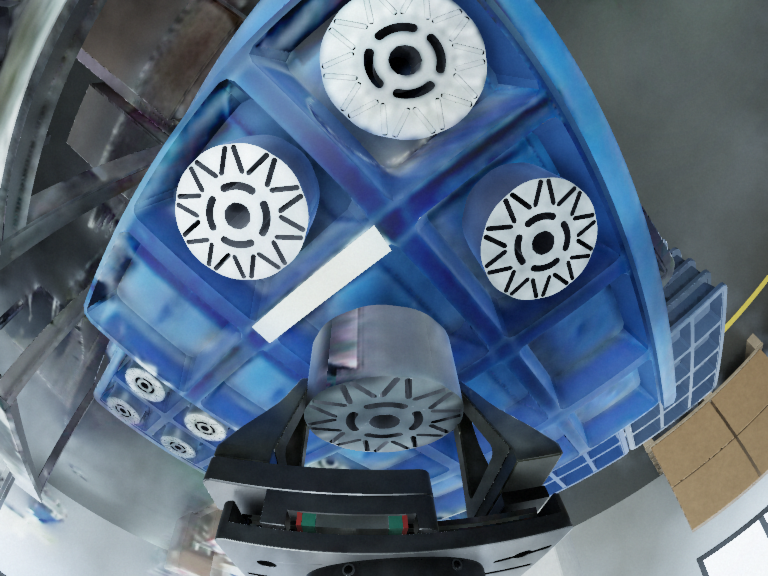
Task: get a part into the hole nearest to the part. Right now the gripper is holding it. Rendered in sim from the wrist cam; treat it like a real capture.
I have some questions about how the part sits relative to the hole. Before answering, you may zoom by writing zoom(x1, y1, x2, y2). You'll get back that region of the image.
zoom(90, 150, 500, 560)
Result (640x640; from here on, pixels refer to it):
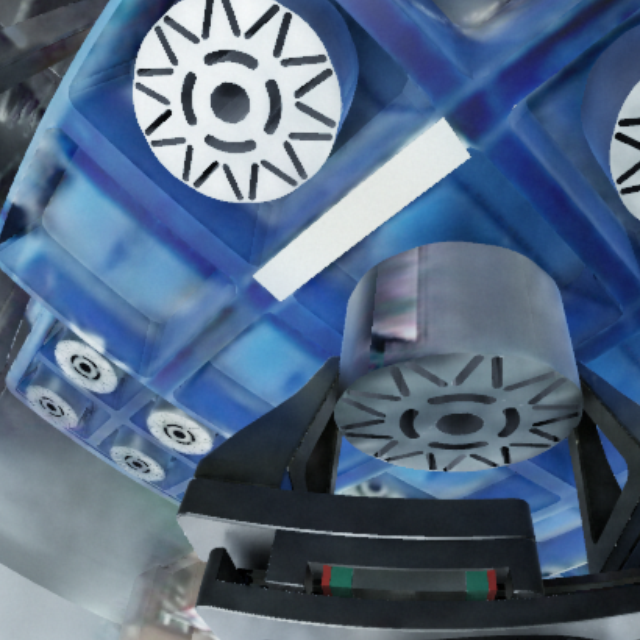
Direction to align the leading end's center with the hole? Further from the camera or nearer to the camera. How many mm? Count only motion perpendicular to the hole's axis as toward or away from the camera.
Further, 19.7 mm
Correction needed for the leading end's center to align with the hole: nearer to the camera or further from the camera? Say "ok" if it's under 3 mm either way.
Further
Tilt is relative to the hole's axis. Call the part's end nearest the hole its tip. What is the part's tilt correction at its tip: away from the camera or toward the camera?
The tip needs 8° away from the camera.
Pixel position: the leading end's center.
[455, 321]
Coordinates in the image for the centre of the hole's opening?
[464, 307]
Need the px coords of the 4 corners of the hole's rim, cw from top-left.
[288, 295], [474, 142], [629, 313], [457, 415]
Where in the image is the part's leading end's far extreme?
[459, 379]
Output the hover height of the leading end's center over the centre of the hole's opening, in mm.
29.5 mm
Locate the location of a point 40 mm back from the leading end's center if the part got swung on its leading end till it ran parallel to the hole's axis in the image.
[459, 412]
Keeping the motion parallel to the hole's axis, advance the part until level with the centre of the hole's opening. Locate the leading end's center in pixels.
[452, 270]
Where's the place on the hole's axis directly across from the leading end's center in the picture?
[467, 359]
